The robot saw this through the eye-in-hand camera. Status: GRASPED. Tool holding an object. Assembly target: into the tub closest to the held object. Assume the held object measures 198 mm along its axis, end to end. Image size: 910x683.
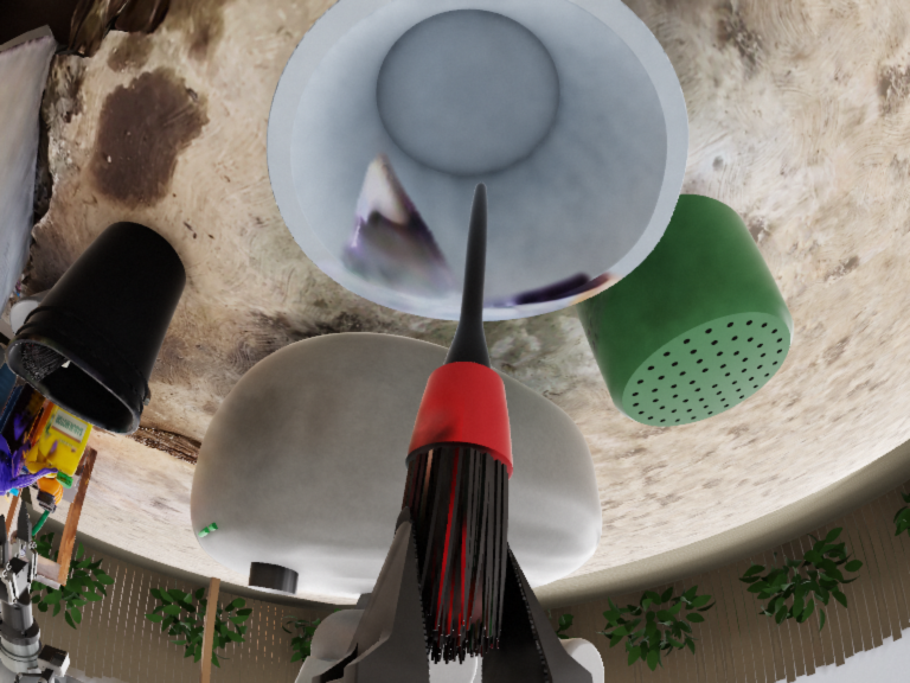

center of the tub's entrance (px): (482, 176)
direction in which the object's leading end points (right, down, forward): [0.08, -0.70, 0.71]
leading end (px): (481, 184)
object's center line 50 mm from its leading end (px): (477, 233)
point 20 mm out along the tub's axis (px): (485, 195)
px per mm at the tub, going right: 1.9
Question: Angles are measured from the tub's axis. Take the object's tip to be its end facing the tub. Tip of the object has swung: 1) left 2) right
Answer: 2
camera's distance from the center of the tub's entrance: 22.9 cm
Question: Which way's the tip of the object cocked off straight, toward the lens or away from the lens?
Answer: Away
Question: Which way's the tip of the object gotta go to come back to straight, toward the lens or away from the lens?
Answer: Toward
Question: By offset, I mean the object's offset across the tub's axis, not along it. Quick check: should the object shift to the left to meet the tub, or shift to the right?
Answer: It should shift to the right.
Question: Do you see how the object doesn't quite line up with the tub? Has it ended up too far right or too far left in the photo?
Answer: It's ended up too far left.
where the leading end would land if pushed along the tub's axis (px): (479, 176)
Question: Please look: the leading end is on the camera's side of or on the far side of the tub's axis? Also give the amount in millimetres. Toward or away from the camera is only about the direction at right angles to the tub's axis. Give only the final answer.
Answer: camera's side, 0.7 mm
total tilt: 8 degrees
